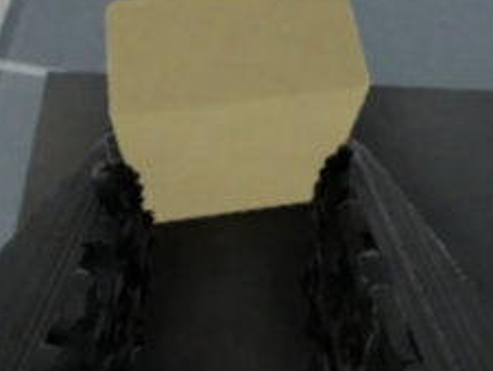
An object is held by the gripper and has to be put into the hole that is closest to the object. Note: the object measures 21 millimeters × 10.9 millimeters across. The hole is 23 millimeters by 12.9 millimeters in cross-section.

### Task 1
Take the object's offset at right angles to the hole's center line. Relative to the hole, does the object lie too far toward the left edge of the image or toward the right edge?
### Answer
It lies too far toward the left edge.

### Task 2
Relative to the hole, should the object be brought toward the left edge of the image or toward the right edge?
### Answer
It should be brought toward the right edge.

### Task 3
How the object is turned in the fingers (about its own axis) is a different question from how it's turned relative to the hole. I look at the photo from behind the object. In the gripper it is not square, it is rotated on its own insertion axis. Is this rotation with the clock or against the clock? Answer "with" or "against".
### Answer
against

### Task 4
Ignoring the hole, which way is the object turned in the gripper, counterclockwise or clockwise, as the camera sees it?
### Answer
It's turned counterclockwise in the gripper.

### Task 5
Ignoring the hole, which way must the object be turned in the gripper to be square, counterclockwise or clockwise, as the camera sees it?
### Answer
It must be turned clockwise in the gripper.

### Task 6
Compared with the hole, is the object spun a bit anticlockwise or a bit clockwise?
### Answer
anticlockwise

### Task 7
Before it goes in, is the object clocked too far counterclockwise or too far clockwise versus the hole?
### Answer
counterclockwise

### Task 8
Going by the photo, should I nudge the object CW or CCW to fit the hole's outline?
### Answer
Nudge it 10° CW.

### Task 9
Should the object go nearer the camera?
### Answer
No

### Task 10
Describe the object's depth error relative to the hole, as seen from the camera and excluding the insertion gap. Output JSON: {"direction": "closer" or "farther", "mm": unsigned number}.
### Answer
{"direction": "closer", "mm": 2.0}
